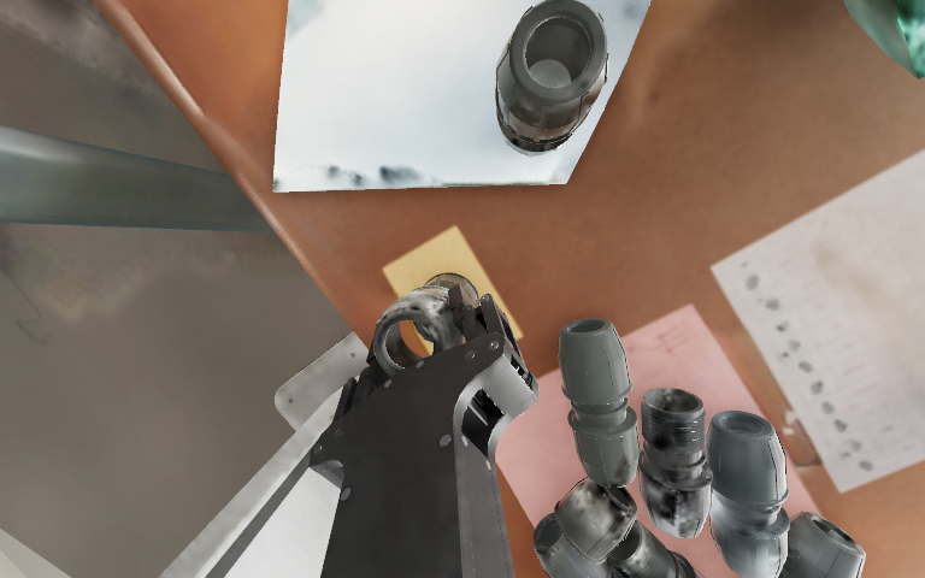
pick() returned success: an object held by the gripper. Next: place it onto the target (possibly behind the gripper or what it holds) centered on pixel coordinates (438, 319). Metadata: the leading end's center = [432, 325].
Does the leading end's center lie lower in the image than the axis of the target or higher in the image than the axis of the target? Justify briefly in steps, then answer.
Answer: Leading end at [432, 325], target at [438, 319]
Gap along the axis ≈ 23.7 mm
Pushed straight on, it lands at [440, 314]
Its miss has a component of 5.0 px toward the top of the picture
Scale that way ≈ 1.5 px/mm
Offset = 5.0 / 1.5 = 3.3 mm
Answer: higher
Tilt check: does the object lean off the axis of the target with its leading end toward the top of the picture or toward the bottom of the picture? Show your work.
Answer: Leading end at [432, 325]
30 mm back along its center line: [417, 337]
If it were straight, that would be at [420, 344]
The difference has a component of 6.3 px toward the top of the picture
At about 1.92 px/mm, that's 6.3 / 1.92 = 3.3 mm
Its back end leans asin(3.3 / 30) = 6° that way, so its leading end points toward the bottom of the picture
Answer: down
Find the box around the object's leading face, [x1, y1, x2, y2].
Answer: [393, 285, 473, 365]
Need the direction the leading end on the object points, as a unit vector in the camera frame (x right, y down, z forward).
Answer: [0.16, -0.10, 0.98]
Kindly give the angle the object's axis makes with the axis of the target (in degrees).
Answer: 7°
